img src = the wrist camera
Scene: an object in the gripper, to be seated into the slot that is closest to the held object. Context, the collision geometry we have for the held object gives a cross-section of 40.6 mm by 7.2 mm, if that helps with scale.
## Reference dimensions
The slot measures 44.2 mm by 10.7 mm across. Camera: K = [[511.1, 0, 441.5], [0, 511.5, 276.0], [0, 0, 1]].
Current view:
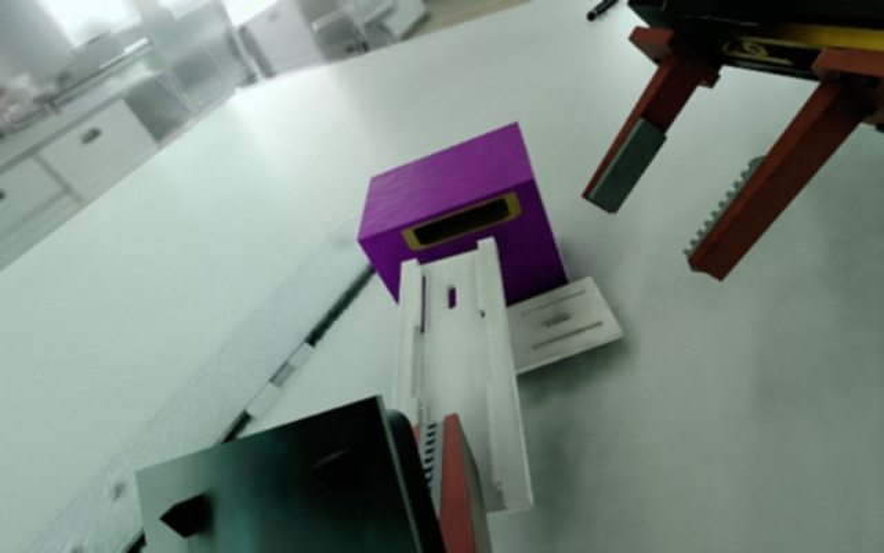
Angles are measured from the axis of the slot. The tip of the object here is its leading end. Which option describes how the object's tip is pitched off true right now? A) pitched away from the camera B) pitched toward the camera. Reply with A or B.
B
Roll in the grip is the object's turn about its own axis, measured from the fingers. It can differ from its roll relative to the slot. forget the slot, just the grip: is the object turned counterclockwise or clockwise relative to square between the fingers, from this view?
counterclockwise
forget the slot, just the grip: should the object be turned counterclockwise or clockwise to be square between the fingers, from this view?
clockwise
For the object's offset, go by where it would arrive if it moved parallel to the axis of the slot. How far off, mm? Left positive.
5.9 mm
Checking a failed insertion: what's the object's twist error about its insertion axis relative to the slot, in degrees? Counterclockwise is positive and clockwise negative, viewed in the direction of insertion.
-3°
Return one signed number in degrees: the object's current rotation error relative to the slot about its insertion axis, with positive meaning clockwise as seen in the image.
3
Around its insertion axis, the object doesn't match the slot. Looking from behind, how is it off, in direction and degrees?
Clockwise by 3°
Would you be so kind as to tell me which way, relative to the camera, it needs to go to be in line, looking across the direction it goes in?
Toward the camera
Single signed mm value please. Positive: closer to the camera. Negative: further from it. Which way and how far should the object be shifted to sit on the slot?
1.2
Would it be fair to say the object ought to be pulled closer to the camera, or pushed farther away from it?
pulled
